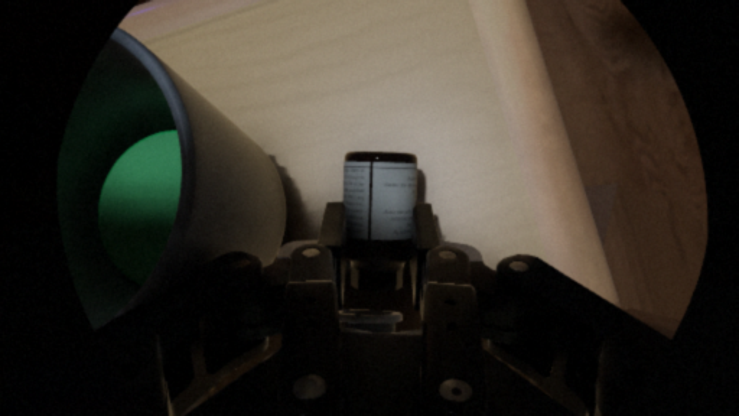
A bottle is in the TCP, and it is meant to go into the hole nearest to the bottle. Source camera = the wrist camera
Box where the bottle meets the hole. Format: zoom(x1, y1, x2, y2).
zoom(260, 100, 500, 340)
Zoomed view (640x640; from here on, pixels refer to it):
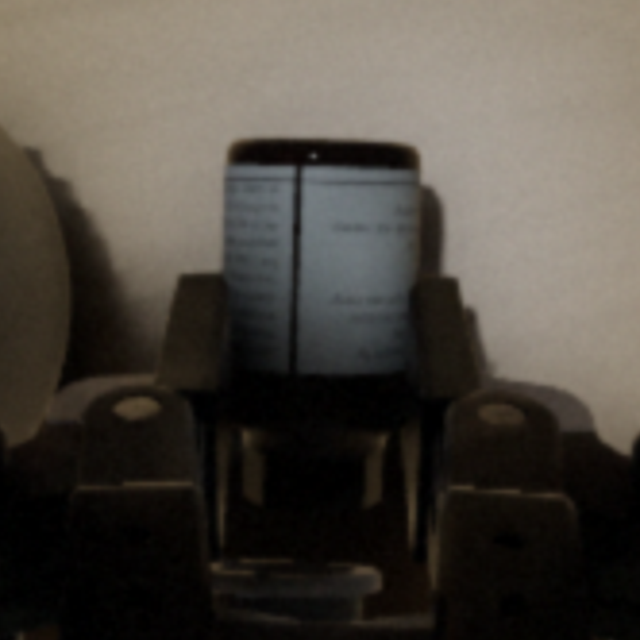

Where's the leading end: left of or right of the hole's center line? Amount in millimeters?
Right, 3.1 mm

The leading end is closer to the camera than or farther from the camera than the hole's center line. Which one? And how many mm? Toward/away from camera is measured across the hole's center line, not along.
Unclear from this view: probably between 13.0 mm closer and 12.0 mm farther. I'd look again from closer, or from another side.

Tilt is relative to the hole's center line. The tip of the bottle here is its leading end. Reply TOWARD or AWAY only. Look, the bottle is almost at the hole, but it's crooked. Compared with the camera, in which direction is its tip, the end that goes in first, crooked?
AWAY
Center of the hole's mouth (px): (287, 568)
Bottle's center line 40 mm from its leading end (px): (321, 197)
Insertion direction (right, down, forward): [-0.02, 0.99, -0.11]
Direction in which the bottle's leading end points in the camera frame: [-0.03, 1.00, 0.07]
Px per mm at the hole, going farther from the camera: 0.6
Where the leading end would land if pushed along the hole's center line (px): (310, 568)
